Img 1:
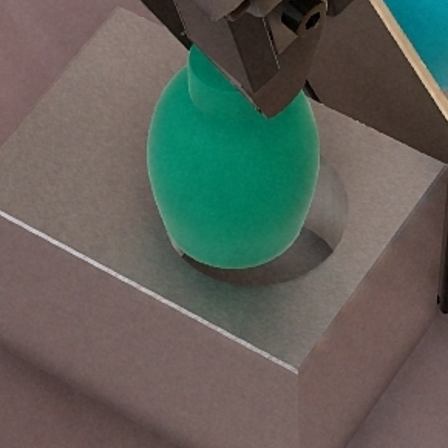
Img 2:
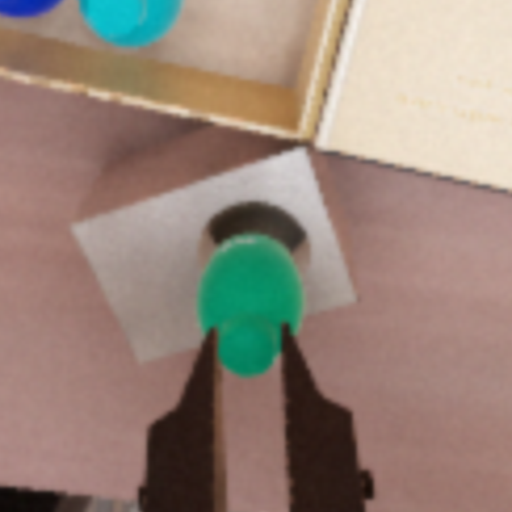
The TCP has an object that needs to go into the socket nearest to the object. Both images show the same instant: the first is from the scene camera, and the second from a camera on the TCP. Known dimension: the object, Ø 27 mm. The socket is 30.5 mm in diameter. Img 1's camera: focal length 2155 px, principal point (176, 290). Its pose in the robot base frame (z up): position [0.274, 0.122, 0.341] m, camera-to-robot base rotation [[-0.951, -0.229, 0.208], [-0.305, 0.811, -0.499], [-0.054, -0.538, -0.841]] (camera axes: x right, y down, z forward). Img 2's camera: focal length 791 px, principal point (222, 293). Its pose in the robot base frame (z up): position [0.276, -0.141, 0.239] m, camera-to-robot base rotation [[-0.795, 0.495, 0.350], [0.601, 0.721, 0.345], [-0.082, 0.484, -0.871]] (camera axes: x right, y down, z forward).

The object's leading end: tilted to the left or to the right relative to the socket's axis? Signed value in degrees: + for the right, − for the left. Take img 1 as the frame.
-1
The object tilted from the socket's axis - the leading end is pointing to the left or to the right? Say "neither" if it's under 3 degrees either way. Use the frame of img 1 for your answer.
neither
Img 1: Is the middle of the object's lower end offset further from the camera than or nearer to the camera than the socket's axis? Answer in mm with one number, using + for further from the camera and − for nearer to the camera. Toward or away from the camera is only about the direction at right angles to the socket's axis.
-2.1
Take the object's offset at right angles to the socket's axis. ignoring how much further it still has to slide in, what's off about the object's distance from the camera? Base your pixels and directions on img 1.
it's too close
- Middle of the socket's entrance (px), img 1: (255, 208)
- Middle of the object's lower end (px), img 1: (233, 213)
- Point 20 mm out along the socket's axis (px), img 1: (252, 135)
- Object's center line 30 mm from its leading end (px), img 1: (232, 101)
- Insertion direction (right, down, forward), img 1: [0.05, 0.54, 0.84]
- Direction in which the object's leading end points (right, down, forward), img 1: [0.03, 0.53, 0.85]
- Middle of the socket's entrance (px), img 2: (253, 254)
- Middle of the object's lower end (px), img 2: (252, 271)
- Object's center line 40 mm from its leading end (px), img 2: (246, 351)
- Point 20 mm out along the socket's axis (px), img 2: (249, 290)
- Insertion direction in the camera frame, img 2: [0.08, -0.48, 0.87]
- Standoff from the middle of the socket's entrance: 1.9 mm
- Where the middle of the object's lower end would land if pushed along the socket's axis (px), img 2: (252, 268)
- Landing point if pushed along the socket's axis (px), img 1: (234, 219)
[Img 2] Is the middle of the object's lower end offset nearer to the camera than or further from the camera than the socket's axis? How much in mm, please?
Further, 4.1 mm
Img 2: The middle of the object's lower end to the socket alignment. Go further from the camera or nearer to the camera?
Nearer
